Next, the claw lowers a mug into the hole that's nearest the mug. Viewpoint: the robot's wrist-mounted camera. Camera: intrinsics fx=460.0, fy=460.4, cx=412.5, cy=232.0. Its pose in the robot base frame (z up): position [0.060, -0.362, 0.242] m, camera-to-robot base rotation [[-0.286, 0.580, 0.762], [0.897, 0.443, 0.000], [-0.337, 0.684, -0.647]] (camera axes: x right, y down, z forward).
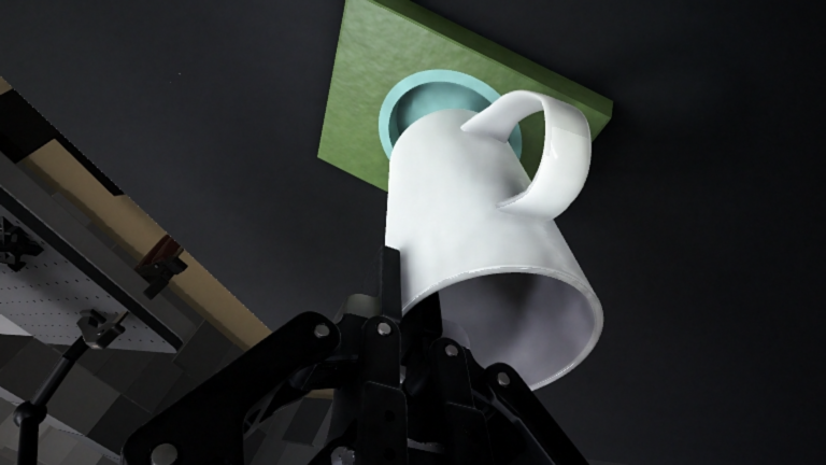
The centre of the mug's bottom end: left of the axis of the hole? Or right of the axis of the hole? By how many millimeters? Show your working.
Leading end at (448, 162), hole at (447, 141)
Gap along the axis ≈ 15.5 mm
Pushed straight in, it lands at (456, 148)
Its miss has a component of 11.0 px right
Scale that way ≈ 1.65 px/mm
Offset = 11.0 / 1.65 = 6.7 mm
Answer: right, 6.7 mm
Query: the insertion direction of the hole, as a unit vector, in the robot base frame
[0.00, 0.00, -1.00]
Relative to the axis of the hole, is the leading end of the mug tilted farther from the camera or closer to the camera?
farther
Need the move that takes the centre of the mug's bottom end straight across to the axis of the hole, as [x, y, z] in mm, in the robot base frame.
[-1.4, -6.7, 0.0]
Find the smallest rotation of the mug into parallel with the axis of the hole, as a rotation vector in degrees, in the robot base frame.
[21, 13, 0]
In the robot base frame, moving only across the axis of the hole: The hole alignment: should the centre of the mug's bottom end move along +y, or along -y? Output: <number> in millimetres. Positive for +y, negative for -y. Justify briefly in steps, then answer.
Move right ≈ -6.7 mm, along [0.01, 1.00, 0.00]
Move farther from the camera ≈ -1.3 mm, along [1.00, -0.01, 0.00]
y: -6.7 × 1.0 + -1.3 × -0.01 = -6.7 mm
Answer: -6.7
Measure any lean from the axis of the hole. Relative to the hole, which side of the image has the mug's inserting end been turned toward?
Left
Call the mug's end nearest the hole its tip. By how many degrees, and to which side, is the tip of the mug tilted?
20° to the left
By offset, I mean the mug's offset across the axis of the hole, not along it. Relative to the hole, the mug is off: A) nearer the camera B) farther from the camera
B
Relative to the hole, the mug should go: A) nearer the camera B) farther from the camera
A
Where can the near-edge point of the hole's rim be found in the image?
(472, 89)
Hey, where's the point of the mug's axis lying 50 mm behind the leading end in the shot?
(461, 216)
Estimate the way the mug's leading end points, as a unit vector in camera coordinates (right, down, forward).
[-0.07, -0.65, 0.76]
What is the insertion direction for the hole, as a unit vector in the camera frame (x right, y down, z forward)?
[0.34, -0.68, 0.65]
